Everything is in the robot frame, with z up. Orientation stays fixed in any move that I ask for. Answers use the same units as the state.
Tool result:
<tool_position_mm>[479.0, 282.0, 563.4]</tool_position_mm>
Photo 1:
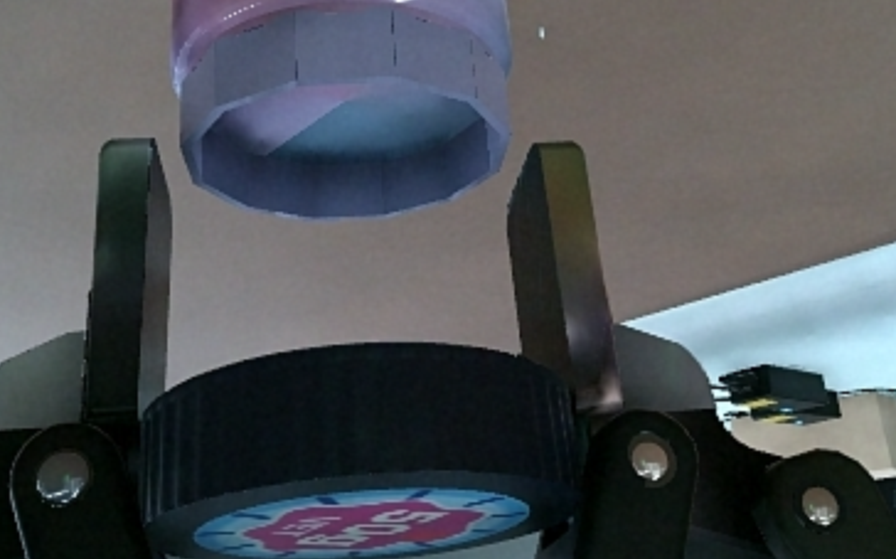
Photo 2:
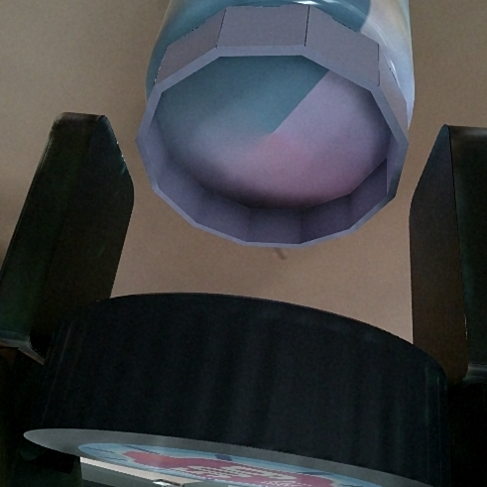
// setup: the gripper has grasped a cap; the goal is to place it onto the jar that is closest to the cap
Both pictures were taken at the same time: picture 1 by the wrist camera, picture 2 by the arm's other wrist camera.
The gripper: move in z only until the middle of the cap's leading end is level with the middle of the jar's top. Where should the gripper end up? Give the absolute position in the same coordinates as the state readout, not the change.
[479.0, 282.0, 527.1]
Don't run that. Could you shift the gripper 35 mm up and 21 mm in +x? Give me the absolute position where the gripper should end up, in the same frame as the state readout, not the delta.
[500.0, 282.0, 598.4]
